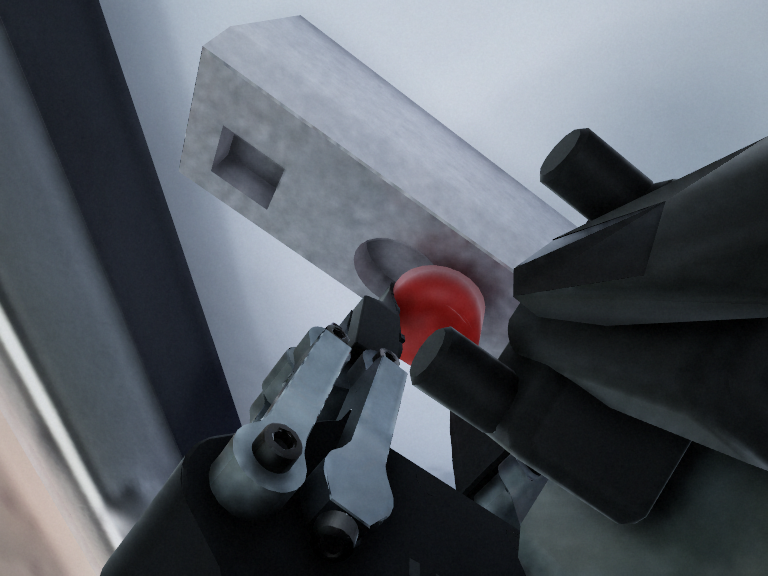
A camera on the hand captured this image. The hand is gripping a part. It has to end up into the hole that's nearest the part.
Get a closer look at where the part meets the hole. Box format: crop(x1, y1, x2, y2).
crop(240, 120, 590, 470)
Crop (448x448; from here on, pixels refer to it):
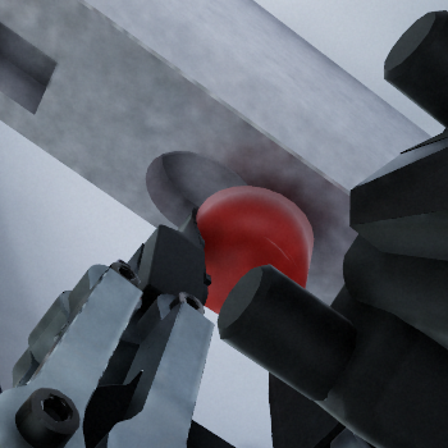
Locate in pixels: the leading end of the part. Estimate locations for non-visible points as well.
(253, 235)
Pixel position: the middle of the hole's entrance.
(201, 199)
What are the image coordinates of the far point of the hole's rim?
(185, 232)
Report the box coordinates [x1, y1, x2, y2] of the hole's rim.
[145, 150, 259, 242]
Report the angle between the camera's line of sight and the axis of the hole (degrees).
51 degrees
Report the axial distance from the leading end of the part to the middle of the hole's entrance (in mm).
5.8 mm
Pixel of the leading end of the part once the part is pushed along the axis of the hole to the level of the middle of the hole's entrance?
(260, 219)
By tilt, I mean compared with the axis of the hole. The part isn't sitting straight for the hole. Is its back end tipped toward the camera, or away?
Toward
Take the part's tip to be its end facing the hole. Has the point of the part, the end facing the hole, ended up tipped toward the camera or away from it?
Away from it
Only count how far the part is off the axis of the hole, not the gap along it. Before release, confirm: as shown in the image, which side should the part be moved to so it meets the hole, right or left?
Left
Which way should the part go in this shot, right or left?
It should go left.
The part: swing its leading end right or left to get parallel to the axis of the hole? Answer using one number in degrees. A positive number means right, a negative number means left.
6
